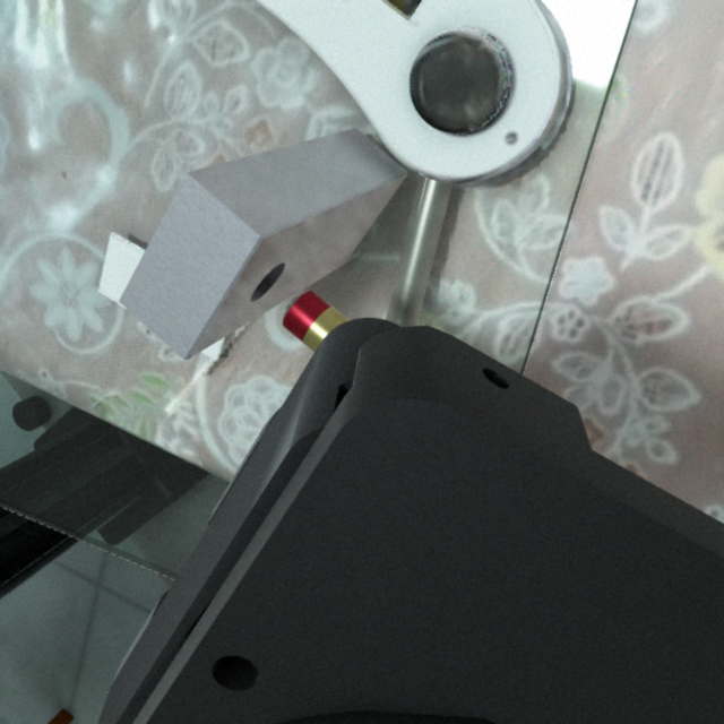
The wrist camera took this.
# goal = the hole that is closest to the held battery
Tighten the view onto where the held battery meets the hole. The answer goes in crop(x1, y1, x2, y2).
crop(220, 230, 340, 350)
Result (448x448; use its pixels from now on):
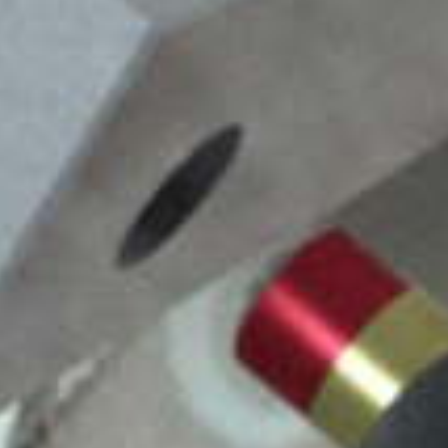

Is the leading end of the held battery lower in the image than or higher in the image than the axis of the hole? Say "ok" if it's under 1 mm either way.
ok

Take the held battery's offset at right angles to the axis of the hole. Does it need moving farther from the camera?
Yes.

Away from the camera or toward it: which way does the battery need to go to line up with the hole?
away

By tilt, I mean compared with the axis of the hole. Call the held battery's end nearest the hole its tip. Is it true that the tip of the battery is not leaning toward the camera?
Yes

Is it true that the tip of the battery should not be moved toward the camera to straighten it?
No

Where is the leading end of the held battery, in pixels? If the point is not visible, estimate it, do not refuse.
[267, 274]

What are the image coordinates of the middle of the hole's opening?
[179, 197]

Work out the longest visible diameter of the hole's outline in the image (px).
188 px

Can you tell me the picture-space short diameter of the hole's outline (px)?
42 px

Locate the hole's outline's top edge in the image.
[241, 125]

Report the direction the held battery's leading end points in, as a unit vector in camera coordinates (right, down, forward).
[-0.76, -0.63, 0.14]

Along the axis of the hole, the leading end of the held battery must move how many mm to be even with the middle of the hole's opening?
8.2 mm

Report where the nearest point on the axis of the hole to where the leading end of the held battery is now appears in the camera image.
[278, 284]

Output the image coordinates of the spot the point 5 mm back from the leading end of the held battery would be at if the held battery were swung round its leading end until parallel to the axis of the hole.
[329, 329]
